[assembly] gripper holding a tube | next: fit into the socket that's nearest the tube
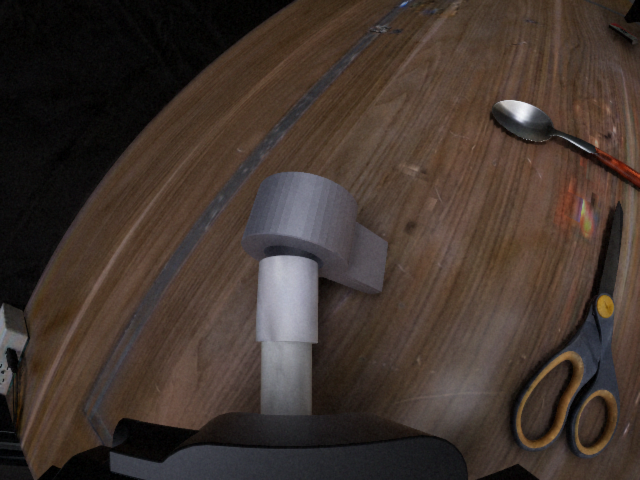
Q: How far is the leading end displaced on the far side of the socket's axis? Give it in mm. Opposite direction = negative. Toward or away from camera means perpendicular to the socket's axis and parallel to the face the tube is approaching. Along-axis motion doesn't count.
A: 2.0

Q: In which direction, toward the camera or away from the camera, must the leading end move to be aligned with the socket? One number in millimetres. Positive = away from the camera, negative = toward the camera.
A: -2.0

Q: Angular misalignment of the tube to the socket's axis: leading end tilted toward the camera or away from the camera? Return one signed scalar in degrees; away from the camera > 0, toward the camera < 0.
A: 0

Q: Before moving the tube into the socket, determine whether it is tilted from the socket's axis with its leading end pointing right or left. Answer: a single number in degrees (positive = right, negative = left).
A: -12

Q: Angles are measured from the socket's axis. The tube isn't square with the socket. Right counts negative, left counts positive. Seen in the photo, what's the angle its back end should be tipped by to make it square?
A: 12°

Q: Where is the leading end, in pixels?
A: (288, 264)

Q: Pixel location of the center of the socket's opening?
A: (293, 258)

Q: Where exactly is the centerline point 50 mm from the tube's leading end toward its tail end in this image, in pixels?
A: (286, 353)

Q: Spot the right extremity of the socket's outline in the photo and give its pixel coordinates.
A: (323, 266)

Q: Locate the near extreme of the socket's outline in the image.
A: (296, 248)

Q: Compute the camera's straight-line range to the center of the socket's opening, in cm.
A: 17.4 cm

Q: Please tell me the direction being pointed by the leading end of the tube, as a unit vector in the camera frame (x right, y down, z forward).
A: [0.00, -0.93, 0.37]

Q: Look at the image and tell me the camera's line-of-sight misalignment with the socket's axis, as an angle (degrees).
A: 71 degrees
